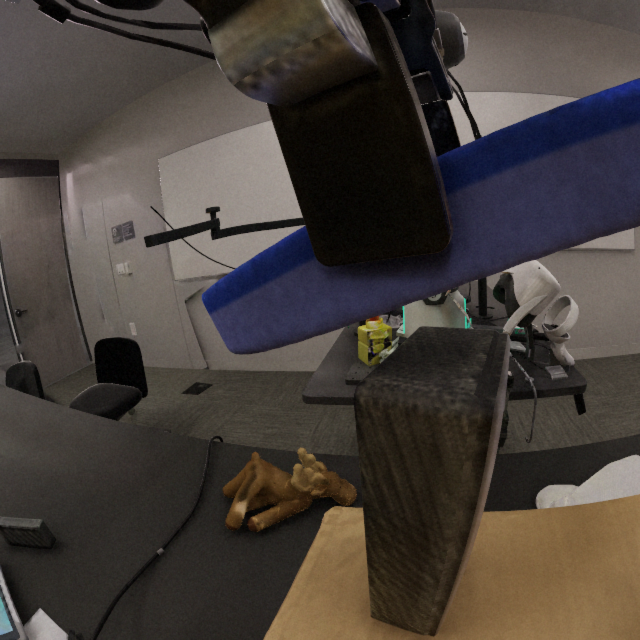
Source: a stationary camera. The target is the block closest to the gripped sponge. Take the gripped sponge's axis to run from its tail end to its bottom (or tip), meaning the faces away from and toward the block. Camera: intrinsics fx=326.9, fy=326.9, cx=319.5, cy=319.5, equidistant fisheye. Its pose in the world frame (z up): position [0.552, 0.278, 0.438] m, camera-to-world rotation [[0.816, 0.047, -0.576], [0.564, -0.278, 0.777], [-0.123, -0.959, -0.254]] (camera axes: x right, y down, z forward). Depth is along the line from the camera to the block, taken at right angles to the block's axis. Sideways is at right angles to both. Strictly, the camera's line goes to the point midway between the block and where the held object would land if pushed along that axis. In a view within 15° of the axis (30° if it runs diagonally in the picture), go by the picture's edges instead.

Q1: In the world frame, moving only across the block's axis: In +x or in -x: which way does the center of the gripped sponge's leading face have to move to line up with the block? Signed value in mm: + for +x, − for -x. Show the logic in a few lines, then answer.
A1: Move right ≈ 0.1 mm, along [0.97, 0.23, 0.00]
Move away from the camera ≈ -2.1 mm, along [-0.23, 0.97, 0.00]
x: 0.1 × 0.97 + -2.1 × -0.23 = 0.6 mm
Final answer: +0.6
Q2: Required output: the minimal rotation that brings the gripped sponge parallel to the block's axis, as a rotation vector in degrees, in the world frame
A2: [-9, 17, 0]
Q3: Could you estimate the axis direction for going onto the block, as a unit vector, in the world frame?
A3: [0.00, 0.00, -1.00]
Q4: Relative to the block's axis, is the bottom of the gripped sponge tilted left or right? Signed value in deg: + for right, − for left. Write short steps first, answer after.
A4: Bottom at (444, 256)
10 mm back along its center line: (428, 220)
If it were straight, that would be at (440, 217)
The difference has a component of 12.8 px left
At about 3.96 px/mm, that's 12.8 / 3.96 = 3.2 mm
Its tail end leans asin(3.2 / 10) = 19° that way, so its bottom points right
Final answer: +19
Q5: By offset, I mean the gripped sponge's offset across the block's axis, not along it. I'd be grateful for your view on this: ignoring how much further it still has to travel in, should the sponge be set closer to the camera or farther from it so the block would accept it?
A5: closer
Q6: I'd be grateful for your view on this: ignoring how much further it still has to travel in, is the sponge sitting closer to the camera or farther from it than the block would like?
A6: farther
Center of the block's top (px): (447, 351)
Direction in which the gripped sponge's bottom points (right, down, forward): [0.45, 0.87, 0.19]
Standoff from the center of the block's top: 24.6 mm
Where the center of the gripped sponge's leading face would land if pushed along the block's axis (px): (447, 348)
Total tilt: 20°
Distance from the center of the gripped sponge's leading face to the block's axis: 2.1 mm
